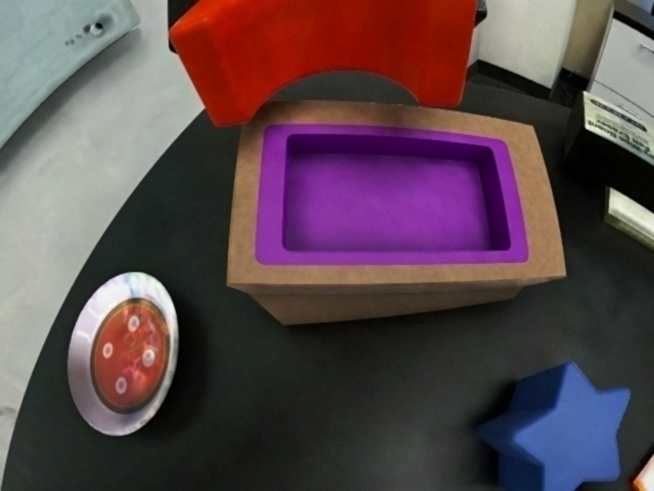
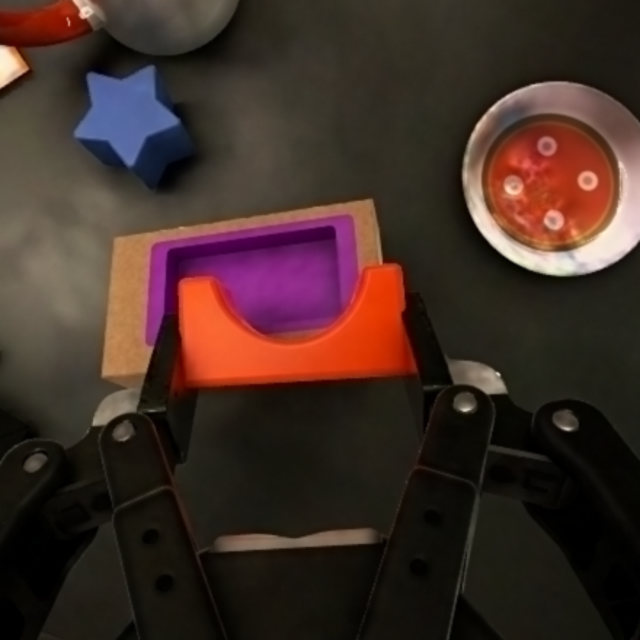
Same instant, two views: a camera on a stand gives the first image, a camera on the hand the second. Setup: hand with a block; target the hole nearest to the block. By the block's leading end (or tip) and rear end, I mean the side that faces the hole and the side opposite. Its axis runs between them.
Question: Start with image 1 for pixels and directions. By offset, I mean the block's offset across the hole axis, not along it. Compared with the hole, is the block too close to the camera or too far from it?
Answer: Too far
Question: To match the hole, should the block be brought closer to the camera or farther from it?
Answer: Closer
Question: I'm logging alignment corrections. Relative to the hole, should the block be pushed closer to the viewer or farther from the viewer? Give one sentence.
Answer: It should be pushed closer to the viewer.
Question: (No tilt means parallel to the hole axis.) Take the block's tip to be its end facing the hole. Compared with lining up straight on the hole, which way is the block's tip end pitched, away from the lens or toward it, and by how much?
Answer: Toward the lens, 10°
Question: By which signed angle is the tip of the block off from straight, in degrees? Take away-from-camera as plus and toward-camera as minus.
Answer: -10°
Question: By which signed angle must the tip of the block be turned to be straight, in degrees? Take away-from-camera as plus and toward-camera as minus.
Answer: +10°
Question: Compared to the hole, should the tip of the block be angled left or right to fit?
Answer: Left.
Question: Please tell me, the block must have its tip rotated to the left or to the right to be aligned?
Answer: To the left.
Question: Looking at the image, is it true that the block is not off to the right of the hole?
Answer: Yes
